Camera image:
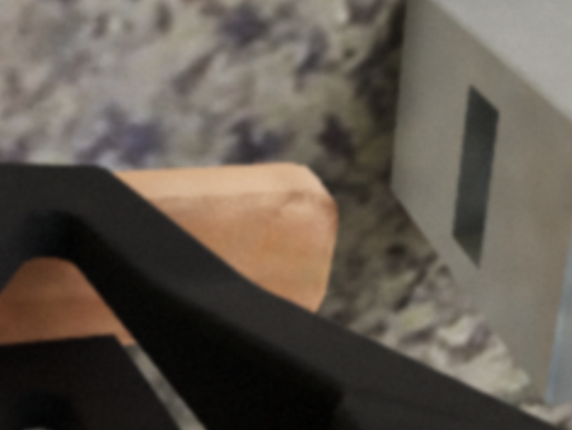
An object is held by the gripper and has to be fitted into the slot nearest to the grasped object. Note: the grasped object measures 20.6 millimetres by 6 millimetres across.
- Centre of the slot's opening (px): (474, 177)
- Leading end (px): (322, 244)
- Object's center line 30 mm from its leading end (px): (86, 261)
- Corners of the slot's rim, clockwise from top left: (469, 83), (499, 111), (479, 270), (452, 235)
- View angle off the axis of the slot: 66°
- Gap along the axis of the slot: 22.5 mm
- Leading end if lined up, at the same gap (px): (309, 191)
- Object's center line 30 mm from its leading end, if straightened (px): (83, 267)

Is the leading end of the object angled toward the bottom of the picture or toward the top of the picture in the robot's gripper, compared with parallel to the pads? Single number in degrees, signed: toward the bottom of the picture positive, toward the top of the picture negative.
0

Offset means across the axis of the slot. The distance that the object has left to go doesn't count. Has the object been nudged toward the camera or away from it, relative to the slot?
Toward it

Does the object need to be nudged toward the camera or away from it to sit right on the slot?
Away from it

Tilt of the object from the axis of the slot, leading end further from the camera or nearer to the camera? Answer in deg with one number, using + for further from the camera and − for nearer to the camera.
6

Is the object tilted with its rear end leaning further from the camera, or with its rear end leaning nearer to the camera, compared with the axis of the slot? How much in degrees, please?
Nearer, 6°

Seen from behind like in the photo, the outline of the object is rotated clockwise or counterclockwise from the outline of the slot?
clockwise

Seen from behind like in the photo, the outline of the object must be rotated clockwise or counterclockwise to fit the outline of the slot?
counterclockwise
